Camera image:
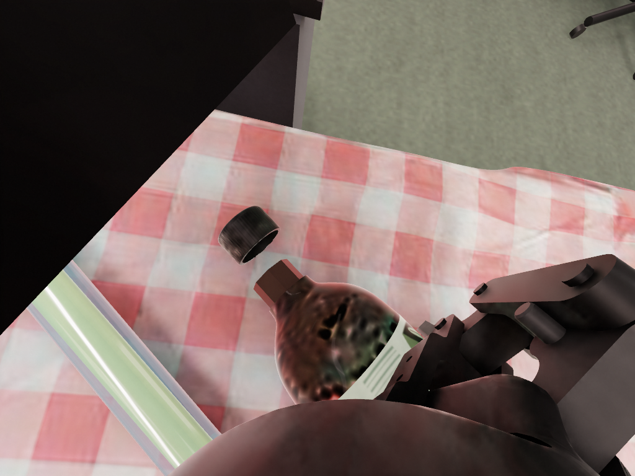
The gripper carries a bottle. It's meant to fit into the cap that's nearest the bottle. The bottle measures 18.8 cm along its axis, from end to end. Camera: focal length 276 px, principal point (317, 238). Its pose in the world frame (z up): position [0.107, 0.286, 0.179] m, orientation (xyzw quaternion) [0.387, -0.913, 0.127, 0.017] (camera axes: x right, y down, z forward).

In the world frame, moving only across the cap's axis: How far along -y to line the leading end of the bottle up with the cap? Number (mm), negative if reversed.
+5.9
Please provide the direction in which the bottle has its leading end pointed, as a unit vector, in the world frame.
[0.99, -0.01, -0.11]
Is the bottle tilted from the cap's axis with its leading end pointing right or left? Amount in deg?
0°
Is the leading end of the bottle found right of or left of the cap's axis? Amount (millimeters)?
6.1 mm left
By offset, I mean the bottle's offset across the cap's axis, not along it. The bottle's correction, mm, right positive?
6.1 mm
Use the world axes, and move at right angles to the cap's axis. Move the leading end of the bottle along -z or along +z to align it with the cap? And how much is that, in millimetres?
Can't tell exactly from this view: somewhere between 1.0 mm -z and 10.0 mm +z. I'd look again from closer, or from another side.
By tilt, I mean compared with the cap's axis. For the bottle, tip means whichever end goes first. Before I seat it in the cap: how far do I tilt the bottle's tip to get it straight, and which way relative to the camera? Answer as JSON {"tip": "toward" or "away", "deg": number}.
{"tip": "toward", "deg": 6}
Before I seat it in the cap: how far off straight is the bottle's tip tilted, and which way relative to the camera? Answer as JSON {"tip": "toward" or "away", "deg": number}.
{"tip": "away", "deg": 6}
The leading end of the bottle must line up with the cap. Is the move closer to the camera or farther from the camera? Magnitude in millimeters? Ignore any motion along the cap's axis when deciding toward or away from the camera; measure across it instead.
Can't tell exactly from this view: somewhere between 14.0 mm closer and 1.0 mm closer. I'd look again from closer, or from another side.
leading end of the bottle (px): (270, 273)
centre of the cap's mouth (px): (260, 246)
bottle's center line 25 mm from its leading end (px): (302, 308)
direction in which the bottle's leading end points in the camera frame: [-0.70, -0.69, 0.18]
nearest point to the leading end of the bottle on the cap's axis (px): (278, 264)
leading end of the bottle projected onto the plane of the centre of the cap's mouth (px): (253, 255)
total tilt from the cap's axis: 6°
